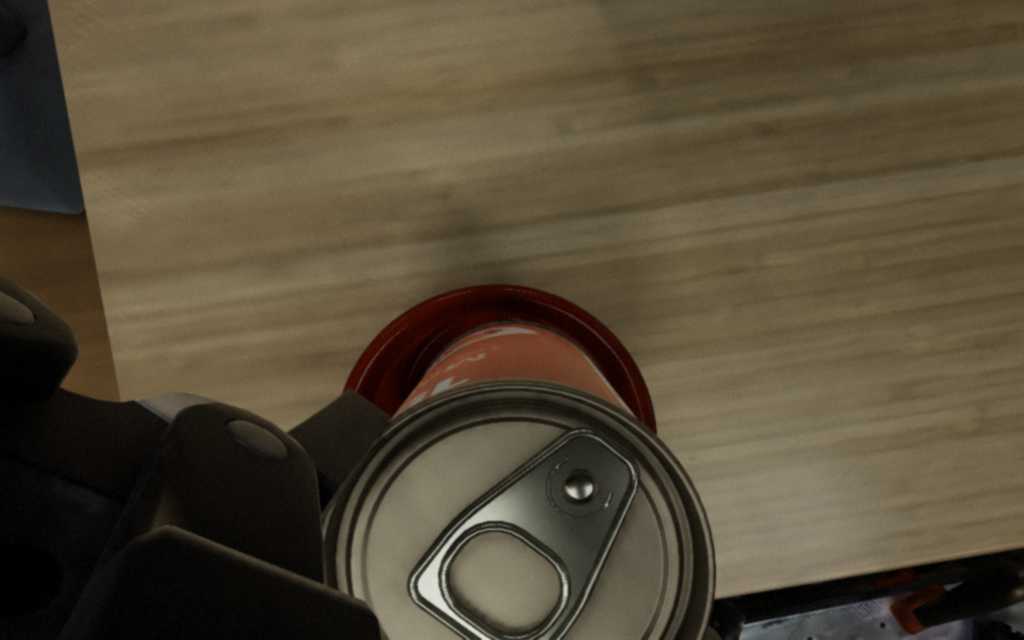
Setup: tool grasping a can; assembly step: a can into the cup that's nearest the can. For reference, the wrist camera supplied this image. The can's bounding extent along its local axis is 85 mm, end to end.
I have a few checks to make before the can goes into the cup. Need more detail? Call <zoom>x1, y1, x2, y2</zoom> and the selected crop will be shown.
<zoom>200, 70, 770, 640</zoom>
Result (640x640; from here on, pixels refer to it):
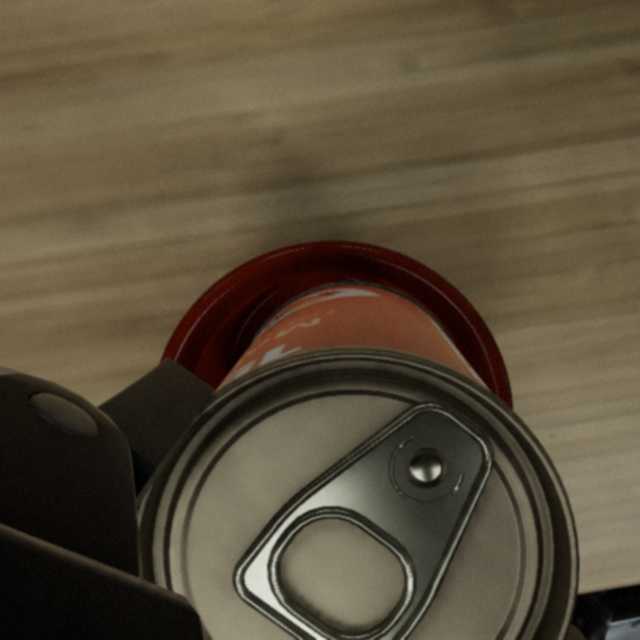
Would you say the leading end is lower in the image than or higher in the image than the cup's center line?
higher
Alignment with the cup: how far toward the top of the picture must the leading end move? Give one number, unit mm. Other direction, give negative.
-9.6
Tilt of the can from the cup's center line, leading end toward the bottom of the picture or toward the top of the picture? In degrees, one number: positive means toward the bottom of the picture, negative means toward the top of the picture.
-3
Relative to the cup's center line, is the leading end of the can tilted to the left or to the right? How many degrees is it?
right, 2°
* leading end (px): [352, 392]
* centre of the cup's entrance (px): [333, 424]
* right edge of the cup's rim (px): [498, 422]
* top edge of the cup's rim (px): [333, 257]
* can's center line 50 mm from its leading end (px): [352, 466]
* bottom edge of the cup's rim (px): [333, 588]
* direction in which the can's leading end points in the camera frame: [0.00, -0.09, 1.00]
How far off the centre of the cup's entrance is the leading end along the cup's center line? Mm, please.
Hard to tell from nearly end-on: probably 0 to 18 mm. A look from the side would help.
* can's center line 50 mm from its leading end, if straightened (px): [364, 450]
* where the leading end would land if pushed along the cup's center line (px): [350, 385]
